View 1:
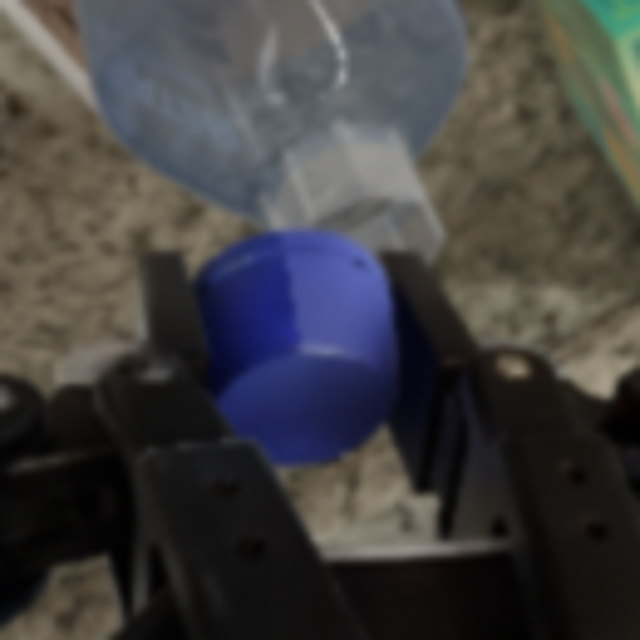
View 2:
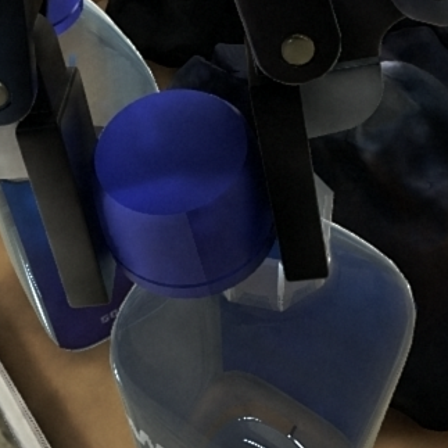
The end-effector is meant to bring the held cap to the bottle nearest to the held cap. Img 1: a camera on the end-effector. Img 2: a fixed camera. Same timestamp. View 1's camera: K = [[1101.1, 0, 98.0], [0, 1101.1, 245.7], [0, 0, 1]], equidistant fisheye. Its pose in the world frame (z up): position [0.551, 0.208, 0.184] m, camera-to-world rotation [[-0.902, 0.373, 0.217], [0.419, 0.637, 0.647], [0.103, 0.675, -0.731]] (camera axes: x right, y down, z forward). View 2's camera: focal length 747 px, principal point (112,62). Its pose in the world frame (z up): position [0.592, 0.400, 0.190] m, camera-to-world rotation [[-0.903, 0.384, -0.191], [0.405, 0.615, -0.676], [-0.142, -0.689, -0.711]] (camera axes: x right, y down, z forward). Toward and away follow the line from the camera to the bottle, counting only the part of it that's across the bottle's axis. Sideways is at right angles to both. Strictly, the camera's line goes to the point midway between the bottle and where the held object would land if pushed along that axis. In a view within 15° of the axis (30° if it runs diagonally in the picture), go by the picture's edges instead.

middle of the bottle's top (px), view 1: (367,252)
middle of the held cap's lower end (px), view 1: (284,302)
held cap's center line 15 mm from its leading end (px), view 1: (297,377)
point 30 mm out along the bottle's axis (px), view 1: (425,401)
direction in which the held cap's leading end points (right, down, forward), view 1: [0.00, -0.68, 0.74]
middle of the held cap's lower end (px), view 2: (191,219)
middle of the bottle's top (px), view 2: (264,204)
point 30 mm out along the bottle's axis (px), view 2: (264,100)
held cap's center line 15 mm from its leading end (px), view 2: (176,171)
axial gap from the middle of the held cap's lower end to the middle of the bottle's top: 4.5 mm
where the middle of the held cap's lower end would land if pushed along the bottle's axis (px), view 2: (192,232)
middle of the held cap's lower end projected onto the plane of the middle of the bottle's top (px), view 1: (278,281)
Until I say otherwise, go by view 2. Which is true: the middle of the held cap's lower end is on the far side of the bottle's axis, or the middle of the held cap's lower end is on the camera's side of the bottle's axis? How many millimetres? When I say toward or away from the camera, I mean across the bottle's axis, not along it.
5.5 mm to the camera's side
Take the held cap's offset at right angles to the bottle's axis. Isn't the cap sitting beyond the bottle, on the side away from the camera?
No
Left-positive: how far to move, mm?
-13.5 mm
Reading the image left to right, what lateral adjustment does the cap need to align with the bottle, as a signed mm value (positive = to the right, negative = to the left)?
+13.5 mm
